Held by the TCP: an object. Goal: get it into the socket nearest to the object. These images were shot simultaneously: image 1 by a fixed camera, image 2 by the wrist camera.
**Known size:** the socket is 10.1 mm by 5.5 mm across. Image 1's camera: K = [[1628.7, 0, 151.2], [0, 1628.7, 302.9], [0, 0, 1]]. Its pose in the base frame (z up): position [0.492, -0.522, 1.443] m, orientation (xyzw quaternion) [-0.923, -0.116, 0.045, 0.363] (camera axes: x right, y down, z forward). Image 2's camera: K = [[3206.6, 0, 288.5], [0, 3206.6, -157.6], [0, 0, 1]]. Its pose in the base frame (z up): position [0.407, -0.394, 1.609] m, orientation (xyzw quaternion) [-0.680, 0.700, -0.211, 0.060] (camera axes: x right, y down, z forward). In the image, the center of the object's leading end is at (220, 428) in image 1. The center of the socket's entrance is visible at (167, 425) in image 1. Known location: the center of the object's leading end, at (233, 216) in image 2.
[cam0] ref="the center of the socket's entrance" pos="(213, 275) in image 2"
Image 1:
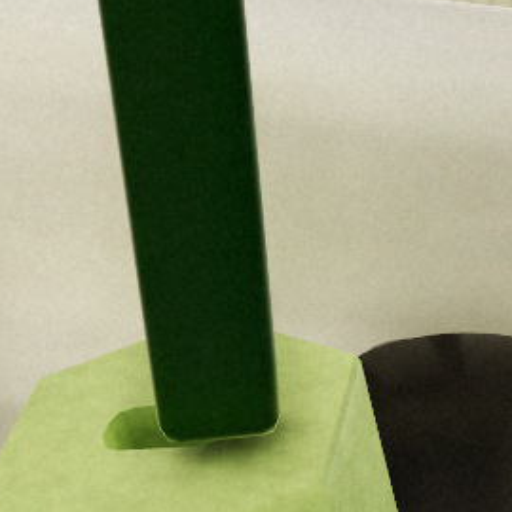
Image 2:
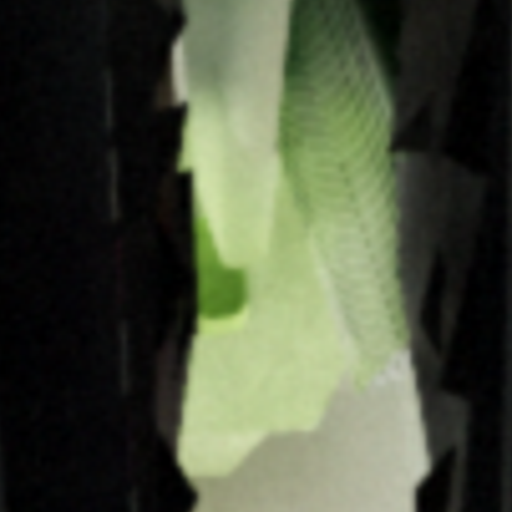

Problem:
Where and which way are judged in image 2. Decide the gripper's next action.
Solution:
Tilt the object's rear end 9° toward the bottom of the picture, pivoting on its leading end. Roll it 15° clockwise, as seen from its rear end. Shift the object 0.0017 m left and 0.0050 m toward the bottom of the picture. Then push it straight in.
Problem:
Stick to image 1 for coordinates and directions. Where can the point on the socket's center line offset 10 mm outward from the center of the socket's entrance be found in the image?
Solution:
(131, 316)
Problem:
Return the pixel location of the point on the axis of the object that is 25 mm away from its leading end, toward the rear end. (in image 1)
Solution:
(185, 126)
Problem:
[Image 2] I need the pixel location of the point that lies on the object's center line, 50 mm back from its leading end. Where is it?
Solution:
(232, 148)
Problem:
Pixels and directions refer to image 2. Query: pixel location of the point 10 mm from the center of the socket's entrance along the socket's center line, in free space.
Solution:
(211, 286)
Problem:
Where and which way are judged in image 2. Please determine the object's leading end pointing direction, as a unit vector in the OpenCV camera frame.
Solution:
[-0.02, 0.21, 0.98]
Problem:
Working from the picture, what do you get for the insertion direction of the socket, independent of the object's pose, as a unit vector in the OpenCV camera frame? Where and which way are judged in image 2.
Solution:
[-0.01, 0.05, 1.00]
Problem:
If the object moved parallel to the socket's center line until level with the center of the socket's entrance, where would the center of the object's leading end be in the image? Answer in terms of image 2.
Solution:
(233, 216)
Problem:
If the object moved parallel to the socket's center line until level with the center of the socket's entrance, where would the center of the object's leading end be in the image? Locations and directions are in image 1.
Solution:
(223, 437)
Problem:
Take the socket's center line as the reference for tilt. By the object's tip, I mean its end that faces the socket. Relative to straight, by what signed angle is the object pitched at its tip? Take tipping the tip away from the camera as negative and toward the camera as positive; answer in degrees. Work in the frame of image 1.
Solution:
-5°
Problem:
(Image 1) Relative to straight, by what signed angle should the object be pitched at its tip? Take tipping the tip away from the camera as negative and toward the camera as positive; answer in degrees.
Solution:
+5°
